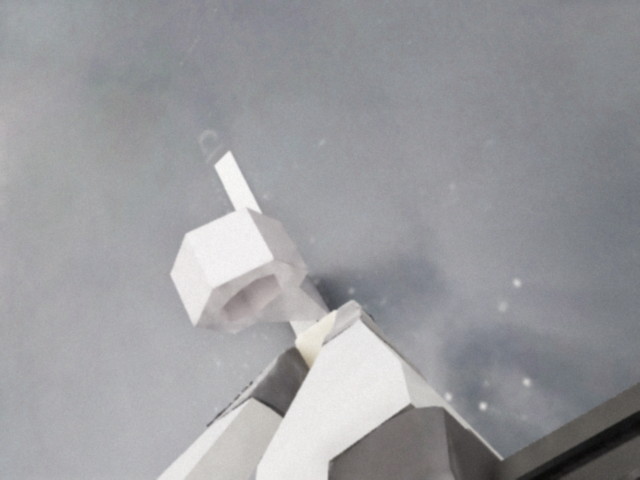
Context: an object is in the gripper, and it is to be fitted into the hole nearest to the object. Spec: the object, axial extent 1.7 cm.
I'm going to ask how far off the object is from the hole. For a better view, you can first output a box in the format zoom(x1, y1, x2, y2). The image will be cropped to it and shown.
zoom(180, 170, 450, 440)
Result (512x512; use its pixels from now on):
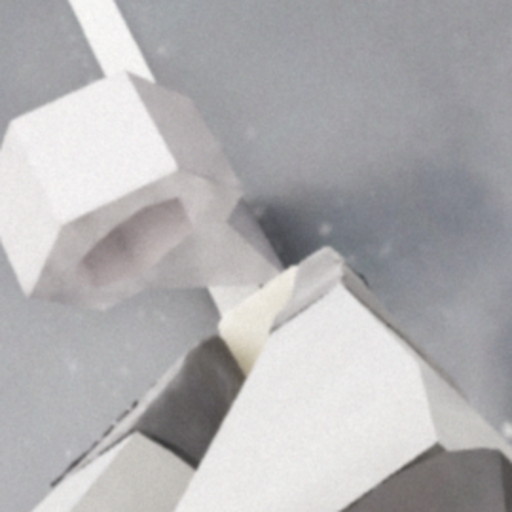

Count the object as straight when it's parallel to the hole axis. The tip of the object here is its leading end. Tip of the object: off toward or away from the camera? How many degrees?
Toward, 13.3°

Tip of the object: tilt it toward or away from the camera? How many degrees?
Away, 13.3°

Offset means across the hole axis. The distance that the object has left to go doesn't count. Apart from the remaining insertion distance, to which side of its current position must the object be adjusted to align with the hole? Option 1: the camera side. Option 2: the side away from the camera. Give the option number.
2

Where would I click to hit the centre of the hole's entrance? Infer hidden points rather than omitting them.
[137, 244]

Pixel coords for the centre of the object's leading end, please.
[262, 289]

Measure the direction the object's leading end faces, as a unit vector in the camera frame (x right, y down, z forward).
[-0.52, -0.82, 0.26]

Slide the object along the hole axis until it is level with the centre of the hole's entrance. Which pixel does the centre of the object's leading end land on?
[209, 194]

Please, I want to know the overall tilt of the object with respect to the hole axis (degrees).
13.5°
